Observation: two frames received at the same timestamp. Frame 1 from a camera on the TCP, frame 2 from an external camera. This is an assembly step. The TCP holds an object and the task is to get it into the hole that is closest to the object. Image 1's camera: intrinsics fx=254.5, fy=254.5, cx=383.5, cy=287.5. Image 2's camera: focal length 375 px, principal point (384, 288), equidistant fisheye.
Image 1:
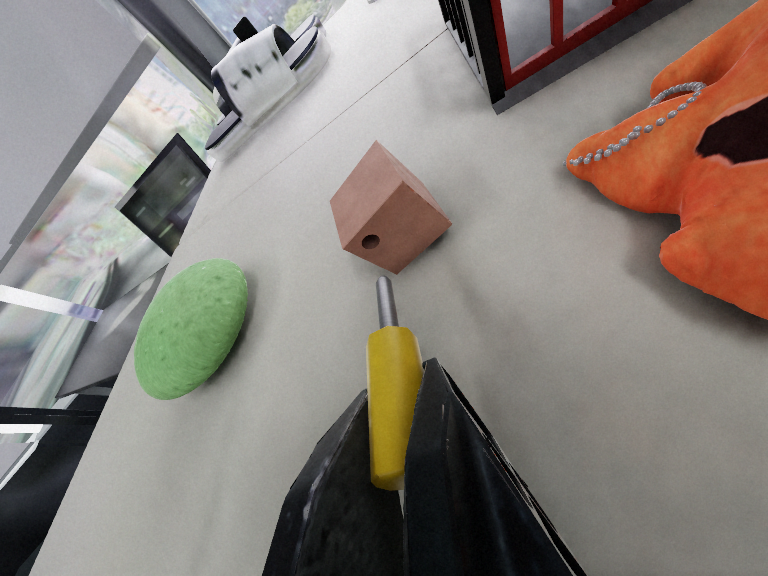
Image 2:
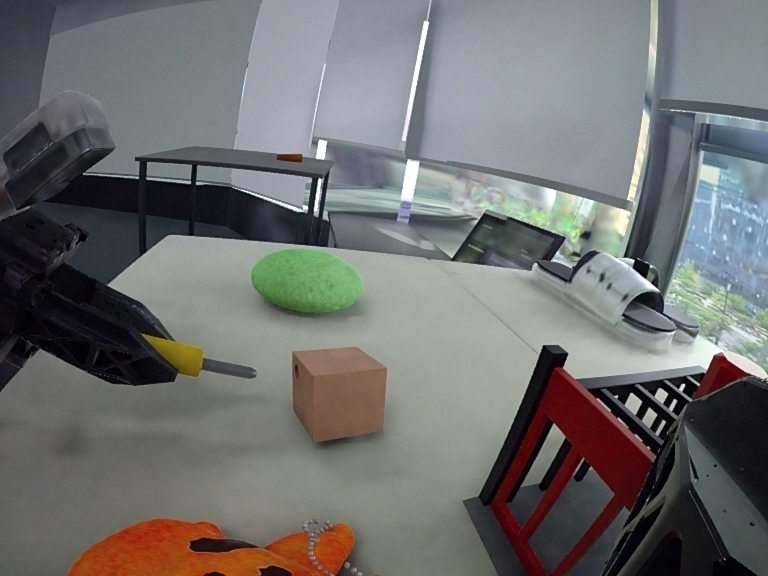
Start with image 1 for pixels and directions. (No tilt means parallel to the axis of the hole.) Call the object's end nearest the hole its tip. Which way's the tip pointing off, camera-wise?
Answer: Away from the camera.
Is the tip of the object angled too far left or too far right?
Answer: Too far right
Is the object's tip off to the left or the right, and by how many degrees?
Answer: The right, 8°
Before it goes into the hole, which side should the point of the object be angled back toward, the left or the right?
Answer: It should be angled back toward the left.
